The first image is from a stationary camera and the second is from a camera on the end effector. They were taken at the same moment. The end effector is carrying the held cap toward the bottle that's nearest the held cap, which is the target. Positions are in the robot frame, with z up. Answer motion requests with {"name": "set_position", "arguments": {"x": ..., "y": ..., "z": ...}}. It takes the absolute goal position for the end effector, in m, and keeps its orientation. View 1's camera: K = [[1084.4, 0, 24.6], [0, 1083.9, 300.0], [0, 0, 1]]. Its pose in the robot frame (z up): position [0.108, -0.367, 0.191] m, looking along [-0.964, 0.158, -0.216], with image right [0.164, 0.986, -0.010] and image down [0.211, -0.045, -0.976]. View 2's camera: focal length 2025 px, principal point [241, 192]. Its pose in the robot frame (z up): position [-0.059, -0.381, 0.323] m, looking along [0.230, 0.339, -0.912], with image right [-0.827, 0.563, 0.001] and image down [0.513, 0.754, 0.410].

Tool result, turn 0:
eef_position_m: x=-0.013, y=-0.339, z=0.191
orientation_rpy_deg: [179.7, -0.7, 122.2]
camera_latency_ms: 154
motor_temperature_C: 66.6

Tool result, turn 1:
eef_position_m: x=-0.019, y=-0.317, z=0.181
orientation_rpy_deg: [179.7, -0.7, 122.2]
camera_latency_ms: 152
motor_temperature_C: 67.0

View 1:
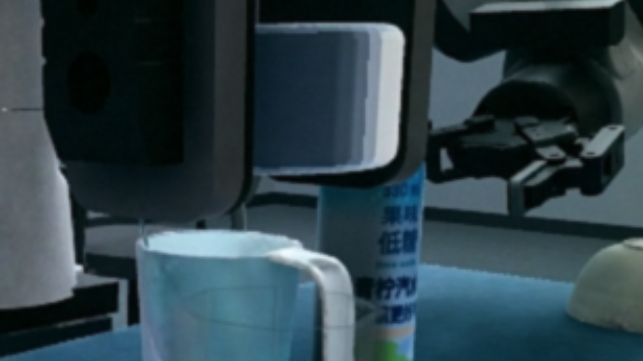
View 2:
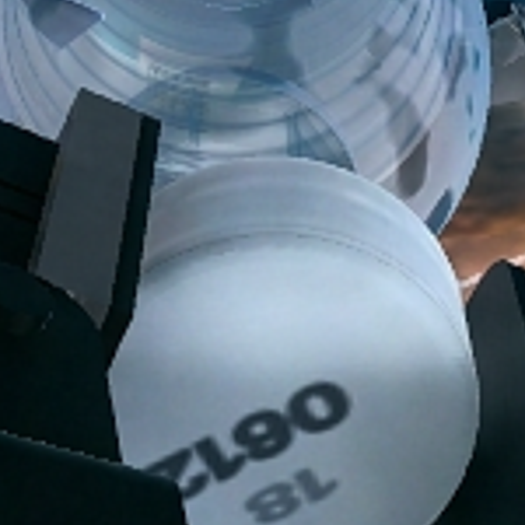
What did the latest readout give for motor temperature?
67.0 C
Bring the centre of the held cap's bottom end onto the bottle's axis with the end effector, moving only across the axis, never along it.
{"name": "set_position", "arguments": {"x": -0.014, "y": -0.317, "z": 0.181}}
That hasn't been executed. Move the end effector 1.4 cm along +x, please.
{"name": "set_position", "arguments": {"x": -0.005, "y": -0.317, "z": 0.181}}
